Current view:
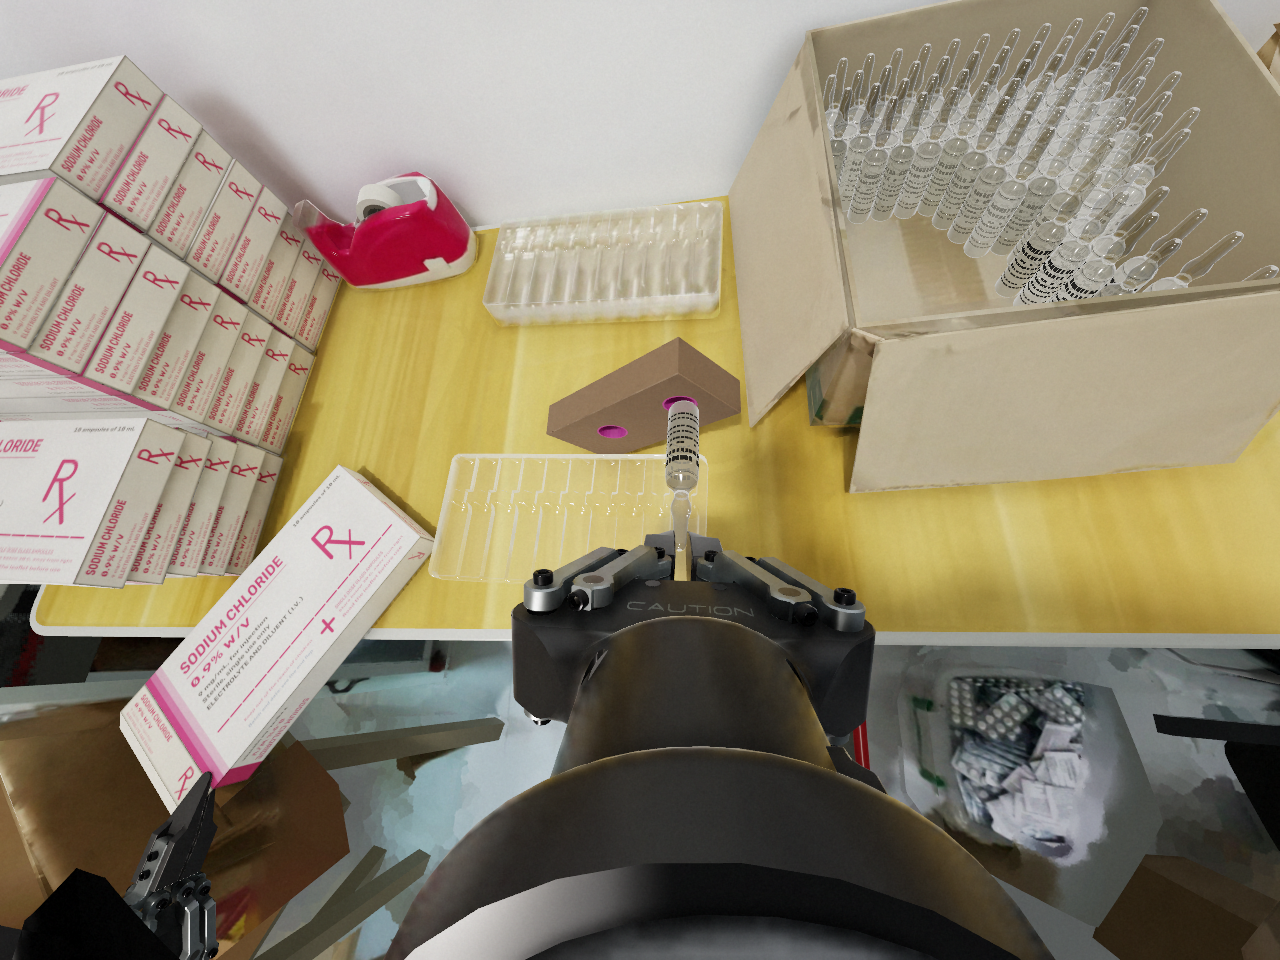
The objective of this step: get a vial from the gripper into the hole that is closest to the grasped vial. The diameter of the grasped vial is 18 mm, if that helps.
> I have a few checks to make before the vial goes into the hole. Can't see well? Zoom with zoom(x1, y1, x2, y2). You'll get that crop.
zoom(580, 380, 740, 540)
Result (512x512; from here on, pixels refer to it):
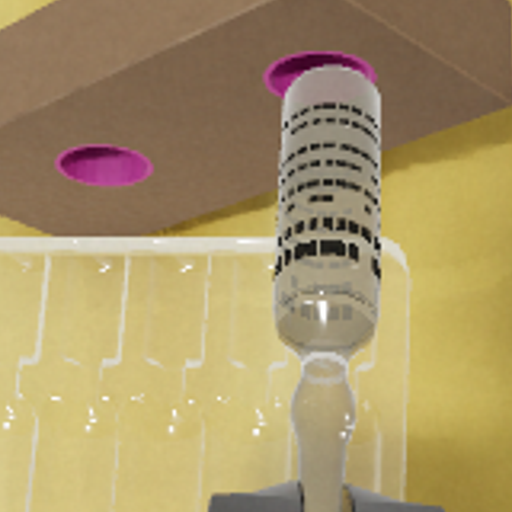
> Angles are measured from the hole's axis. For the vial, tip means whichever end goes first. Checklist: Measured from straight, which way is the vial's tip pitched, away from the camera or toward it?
The tip is pitched 17.9° away from the camera.
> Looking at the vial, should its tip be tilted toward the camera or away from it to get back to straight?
toward
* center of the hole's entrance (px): (319, 78)
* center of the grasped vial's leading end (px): (332, 97)
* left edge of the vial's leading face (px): (284, 97)
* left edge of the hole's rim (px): (269, 79)
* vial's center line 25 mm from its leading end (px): (329, 198)
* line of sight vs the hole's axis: 61.7 degrees
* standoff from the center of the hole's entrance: 5 mm
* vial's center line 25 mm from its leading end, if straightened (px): (331, 222)
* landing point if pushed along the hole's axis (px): (332, 74)
